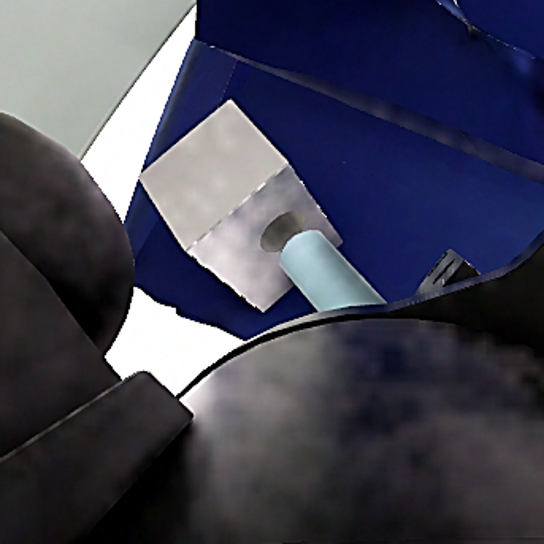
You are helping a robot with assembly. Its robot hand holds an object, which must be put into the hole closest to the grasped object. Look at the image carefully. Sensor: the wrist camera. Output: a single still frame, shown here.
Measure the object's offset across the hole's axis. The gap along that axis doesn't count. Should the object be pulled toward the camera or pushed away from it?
pushed
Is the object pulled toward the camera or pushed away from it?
pulled
